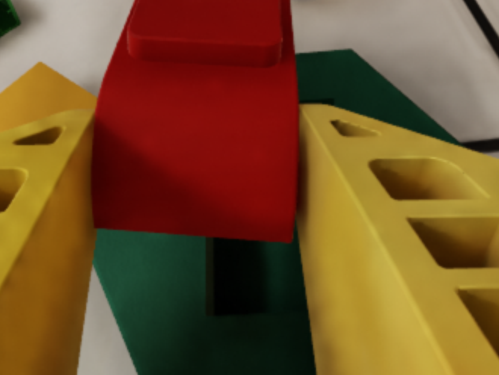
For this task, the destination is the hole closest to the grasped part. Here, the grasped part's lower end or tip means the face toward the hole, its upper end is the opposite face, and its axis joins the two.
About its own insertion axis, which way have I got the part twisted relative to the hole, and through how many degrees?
Clockwise, through 4.2 degrees.
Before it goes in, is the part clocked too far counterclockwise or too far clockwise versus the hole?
clockwise
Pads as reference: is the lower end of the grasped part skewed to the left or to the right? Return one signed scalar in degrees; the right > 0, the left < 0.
0.2
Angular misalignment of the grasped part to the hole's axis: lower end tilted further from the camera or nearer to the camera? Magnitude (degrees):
Nearer, 10.2°
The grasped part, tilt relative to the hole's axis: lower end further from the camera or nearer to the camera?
Nearer
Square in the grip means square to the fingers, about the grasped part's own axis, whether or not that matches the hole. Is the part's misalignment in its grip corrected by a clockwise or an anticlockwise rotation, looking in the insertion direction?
Anticlockwise
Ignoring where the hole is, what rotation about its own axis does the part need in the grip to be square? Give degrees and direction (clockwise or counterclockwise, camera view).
6.1° counterclockwise
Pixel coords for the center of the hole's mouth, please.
x=279, y=191
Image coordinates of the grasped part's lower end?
x=204, y=128
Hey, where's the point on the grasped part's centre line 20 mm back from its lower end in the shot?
x=205, y=42
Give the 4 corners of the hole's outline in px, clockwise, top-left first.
x=206, y=108, x=334, y=97, x=380, y=306, x=205, y=316
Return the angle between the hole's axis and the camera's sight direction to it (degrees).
29.9°
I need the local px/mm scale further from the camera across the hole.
4.2
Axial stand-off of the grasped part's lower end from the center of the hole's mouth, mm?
25 mm
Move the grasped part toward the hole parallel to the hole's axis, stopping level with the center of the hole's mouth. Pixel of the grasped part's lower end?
x=218, y=196
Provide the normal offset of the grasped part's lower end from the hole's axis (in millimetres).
14 mm
